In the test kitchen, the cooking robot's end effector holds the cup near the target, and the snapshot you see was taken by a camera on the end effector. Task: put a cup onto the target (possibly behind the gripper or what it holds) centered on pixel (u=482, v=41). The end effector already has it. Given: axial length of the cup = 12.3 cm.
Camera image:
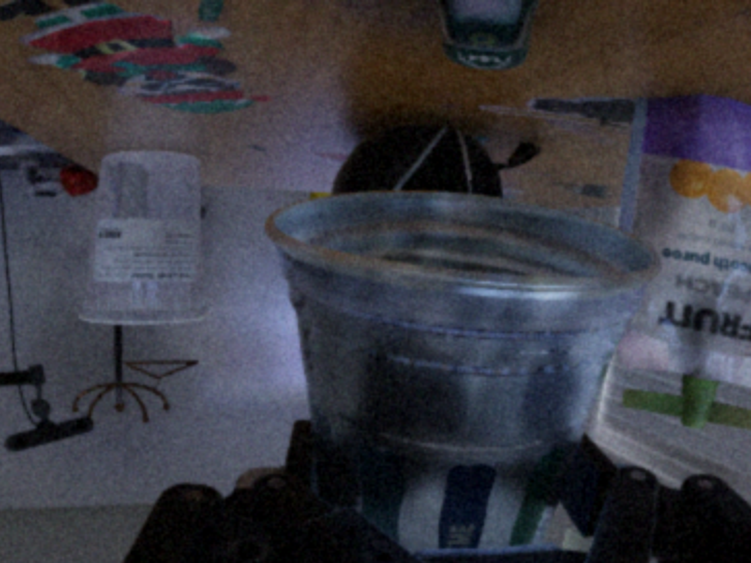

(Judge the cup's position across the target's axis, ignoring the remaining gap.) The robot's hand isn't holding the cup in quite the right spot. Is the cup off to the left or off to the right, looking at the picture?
It's off to the left.
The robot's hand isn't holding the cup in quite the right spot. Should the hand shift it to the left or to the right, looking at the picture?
It should shift it to the right.
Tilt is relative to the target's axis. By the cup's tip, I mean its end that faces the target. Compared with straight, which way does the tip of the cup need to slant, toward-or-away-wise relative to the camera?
Away from the camera
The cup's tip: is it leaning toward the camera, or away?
toward
